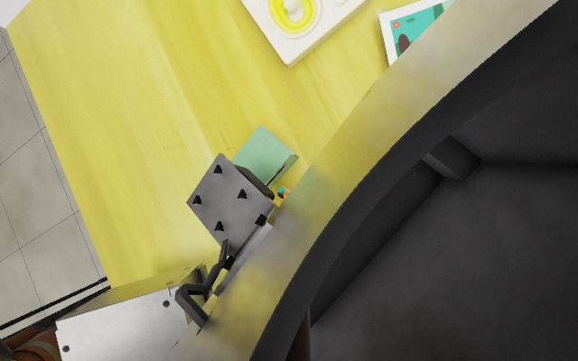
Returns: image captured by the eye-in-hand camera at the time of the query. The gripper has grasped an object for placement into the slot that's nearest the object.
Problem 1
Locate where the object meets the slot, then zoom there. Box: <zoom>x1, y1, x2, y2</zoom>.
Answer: <zoom>230, 130, 330, 230</zoom>
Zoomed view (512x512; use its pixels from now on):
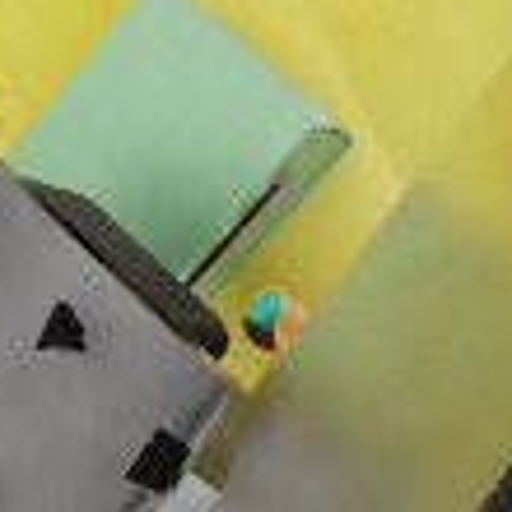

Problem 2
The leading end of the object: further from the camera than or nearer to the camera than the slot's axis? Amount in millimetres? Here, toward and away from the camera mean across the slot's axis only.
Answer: Hard to tell from this view: somewhere between 1.0 mm nearer and 14.0 mm further. A closer look or another angle would help.

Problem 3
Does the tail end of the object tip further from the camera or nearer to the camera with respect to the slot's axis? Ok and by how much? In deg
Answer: further, 7 degrees

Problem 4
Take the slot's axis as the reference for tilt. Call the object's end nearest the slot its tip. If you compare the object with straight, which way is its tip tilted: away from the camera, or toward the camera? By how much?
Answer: Toward the camera, 7 degrees
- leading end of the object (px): (250, 301)
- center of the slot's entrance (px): (208, 261)
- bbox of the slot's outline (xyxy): [134, 183, 282, 337]
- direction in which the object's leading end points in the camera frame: [-0.80, -0.60, 0.00]
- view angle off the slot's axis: 78 degrees
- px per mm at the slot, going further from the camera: 1.3

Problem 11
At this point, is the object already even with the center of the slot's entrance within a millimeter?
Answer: no
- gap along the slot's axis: 8.3 mm
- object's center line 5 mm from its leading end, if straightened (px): (272, 323)
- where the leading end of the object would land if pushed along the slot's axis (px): (213, 265)
